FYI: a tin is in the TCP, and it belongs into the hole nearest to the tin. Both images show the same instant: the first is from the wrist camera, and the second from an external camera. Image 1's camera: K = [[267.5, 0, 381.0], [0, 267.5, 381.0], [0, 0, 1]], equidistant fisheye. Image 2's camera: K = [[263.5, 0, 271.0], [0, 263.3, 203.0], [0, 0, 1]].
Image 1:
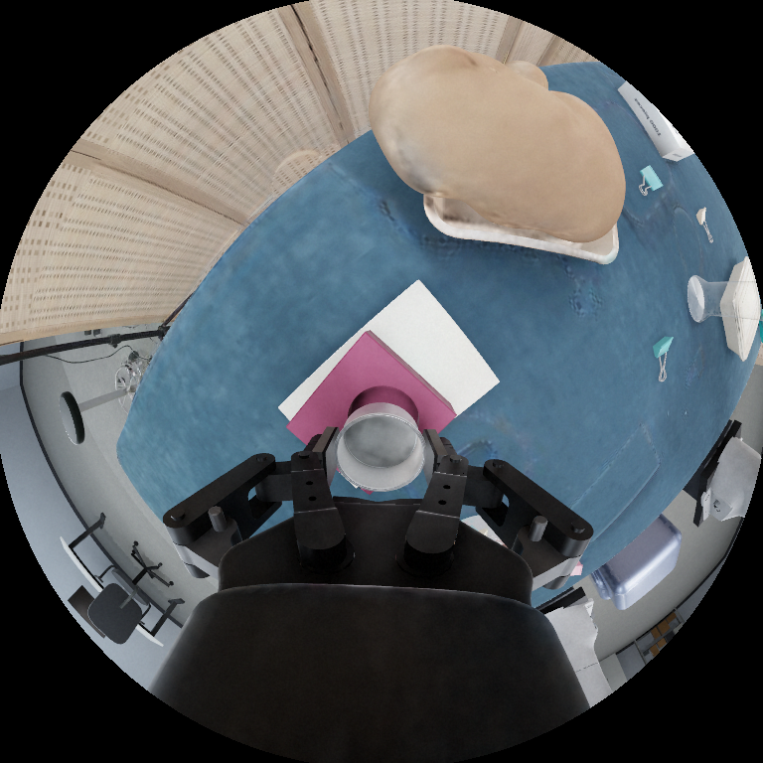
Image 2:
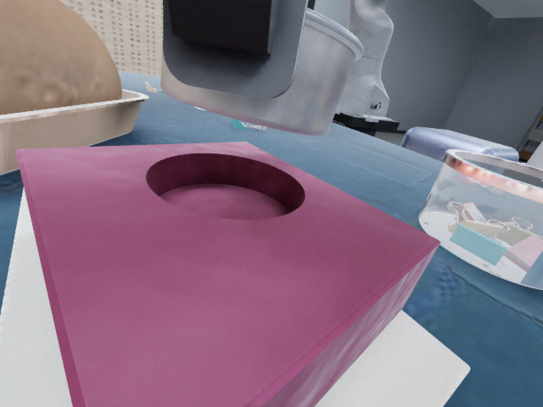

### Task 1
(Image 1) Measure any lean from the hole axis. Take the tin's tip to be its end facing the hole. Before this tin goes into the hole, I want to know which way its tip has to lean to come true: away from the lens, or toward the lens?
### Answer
Away from the lens
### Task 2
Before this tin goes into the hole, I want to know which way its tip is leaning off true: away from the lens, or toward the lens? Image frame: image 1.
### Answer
Toward the lens
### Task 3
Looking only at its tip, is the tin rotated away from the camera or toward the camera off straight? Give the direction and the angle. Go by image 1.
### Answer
Toward the camera, 3°
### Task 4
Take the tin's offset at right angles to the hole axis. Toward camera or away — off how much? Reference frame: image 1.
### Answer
2.5 mm away from the camera.
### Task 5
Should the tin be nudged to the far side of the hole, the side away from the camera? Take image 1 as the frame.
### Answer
No
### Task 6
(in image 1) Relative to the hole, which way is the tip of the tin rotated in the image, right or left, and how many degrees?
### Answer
Left, 5 degrees
